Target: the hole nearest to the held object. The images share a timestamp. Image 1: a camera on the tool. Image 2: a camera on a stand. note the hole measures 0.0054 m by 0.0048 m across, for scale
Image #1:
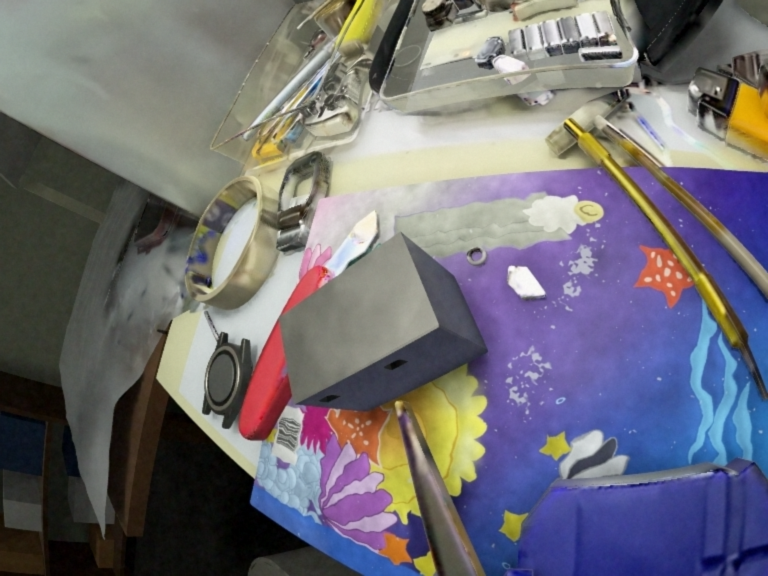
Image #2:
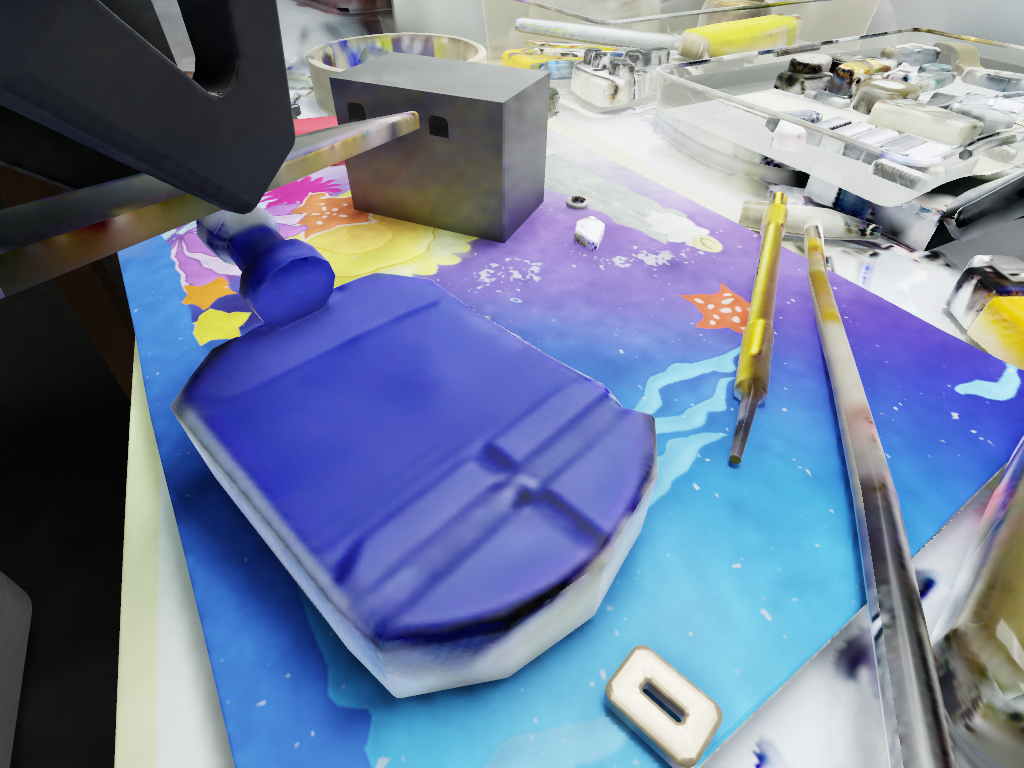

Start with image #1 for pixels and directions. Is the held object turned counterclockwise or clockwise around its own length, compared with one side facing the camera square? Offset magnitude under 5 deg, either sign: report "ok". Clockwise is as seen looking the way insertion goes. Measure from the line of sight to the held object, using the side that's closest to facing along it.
counterclockwise
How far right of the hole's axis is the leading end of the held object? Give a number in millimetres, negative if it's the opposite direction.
-2
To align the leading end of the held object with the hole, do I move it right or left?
right
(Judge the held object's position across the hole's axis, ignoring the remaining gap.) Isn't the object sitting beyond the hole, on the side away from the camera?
No
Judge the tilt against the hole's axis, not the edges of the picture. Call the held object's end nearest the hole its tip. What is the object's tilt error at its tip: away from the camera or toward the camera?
The tip is off by 11° away from the camera.
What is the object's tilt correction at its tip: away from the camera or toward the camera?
The tip needs 11° toward the camera.
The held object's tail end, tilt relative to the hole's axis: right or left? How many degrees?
right, 1 deg
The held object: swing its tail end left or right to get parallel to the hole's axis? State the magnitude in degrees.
left, 1 deg
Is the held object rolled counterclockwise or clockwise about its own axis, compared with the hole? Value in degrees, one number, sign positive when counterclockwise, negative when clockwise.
2
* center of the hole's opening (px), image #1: (395, 364)
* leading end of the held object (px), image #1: (400, 401)
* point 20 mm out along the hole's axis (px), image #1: (419, 436)
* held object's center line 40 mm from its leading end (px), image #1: (457, 562)
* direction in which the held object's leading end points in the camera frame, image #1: [-0.27, -0.69, 0.67]
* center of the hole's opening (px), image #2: (438, 126)
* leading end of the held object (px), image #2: (415, 118)
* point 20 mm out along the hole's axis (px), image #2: (393, 153)
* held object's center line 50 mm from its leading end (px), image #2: (273, 163)
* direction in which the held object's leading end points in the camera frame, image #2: [0.30, -0.52, 0.80]
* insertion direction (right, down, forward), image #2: [0.40, -0.61, 0.68]
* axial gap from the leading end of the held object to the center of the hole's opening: 11 mm
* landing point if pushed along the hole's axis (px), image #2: (439, 105)
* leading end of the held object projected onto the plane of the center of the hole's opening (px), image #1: (387, 360)
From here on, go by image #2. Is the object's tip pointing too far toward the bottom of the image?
Yes
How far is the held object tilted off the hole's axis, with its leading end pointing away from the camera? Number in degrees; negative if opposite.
10
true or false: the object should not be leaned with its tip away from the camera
true
